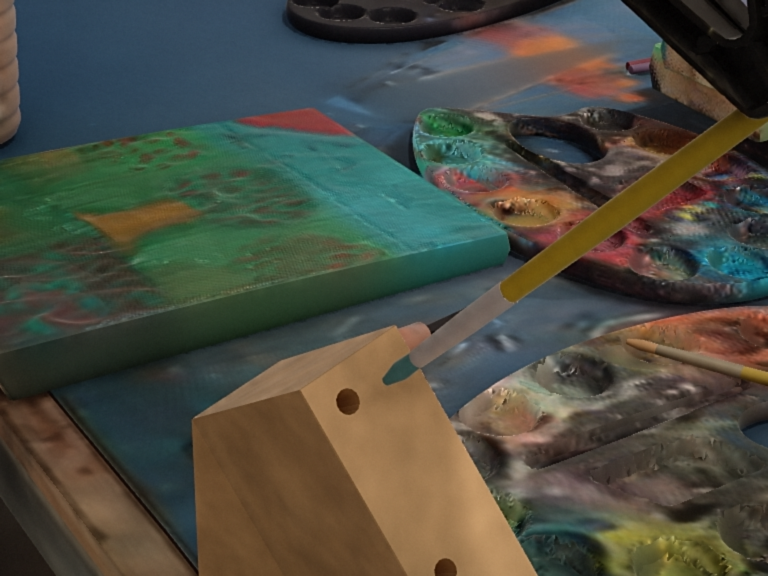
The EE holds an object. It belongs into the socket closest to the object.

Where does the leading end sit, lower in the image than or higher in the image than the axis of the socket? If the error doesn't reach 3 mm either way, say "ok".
ok

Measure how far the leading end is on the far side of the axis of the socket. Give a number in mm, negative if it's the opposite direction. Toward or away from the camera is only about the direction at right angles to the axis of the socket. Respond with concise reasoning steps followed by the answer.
Leading end at [385, 382], socket at [348, 401]
Gap along the axis ≈ 11.3 mm
Pushed straight in, it lands at [360, 388]
Its miss has a component of 15.8 px farther from the camera
Scale that way ≈ 3.79 px/mm
Offset = 15.8 / 3.79 = 4.2 mm
Answer: 4.2

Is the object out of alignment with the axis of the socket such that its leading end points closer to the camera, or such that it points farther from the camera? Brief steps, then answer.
Leading end at [385, 382]
50 mm back along its center line: [528, 278]
If it were straight, that would be at [509, 350]
The difference has a component of 45.1 px farther from the camera
At about 4.04 px/mm, that's 45.1 / 4.04 = 11.2 mm
Its back end leans asin(11.2 / 50) = 13° that way, so its leading end points closer to the camera
Answer: closer

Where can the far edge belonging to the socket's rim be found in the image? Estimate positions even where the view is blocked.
[359, 398]

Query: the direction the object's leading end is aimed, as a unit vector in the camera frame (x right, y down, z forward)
[-0.58, 0.46, 0.67]

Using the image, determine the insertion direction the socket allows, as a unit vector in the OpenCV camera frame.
[-0.49, 0.18, 0.85]

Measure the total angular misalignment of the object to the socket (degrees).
20 deg
